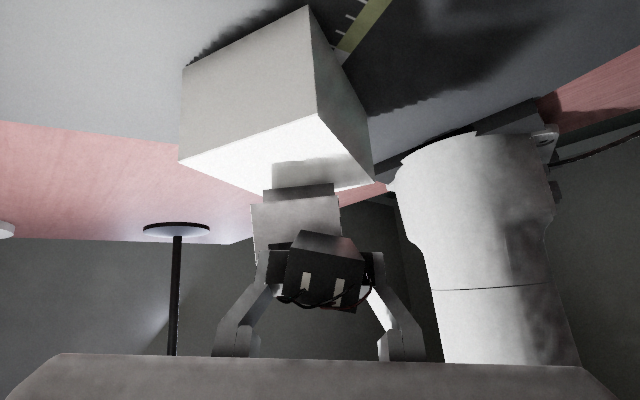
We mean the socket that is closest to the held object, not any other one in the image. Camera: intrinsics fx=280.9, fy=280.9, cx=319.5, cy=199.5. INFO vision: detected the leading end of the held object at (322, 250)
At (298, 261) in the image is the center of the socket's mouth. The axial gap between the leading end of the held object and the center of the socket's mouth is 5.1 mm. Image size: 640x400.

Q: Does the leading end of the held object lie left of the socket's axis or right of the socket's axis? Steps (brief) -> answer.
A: Leading end at (322, 250), socket at (298, 261)
Gap along the axis ≈ 5.1 mm
Pushed straight in, it lands at (322, 248)
Its miss has a component of 24.3 px right
Scale that way ≈ 1.7 px/mm
Offset = 24.3 / 1.7 = 14.3 mm
Answer: right

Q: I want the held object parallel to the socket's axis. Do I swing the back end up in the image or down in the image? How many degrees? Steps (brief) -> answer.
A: Leading end at (322, 250)
50 mm back along its center line: (323, 275)
If it were straight, that would be at (322, 272)
The difference has a component of 2.4 px down in the image
At about 2.56 px/mm, that's 2.4 / 2.56 = 0.9 mm
Its back end leans asin(0.9 / 50) = 1° that way, so its leading end points up in the image
Answer: up, 1°

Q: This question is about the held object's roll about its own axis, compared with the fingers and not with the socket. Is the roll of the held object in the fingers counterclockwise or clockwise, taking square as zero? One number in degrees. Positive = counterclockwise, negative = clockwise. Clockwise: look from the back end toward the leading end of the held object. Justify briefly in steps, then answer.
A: Across its leading end, its midline runs from (297, 245) to (347, 254)
Square in the fingers, that would run from (297, 249) to (347, 250)
So it's rolled about 9° clockwise
Answer: -9

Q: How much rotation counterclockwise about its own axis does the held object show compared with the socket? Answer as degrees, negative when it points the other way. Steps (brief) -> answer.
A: Across its leading end, its midline runs from (297, 245) to (347, 254)
Matched to the socket, that would run from (297, 252) to (347, 247)
So it's rolled about 16° clockwise
Answer: -16

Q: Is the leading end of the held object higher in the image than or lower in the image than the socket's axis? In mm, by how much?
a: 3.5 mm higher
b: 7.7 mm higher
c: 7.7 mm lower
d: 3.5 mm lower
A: b
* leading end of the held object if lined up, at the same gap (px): (297, 263)
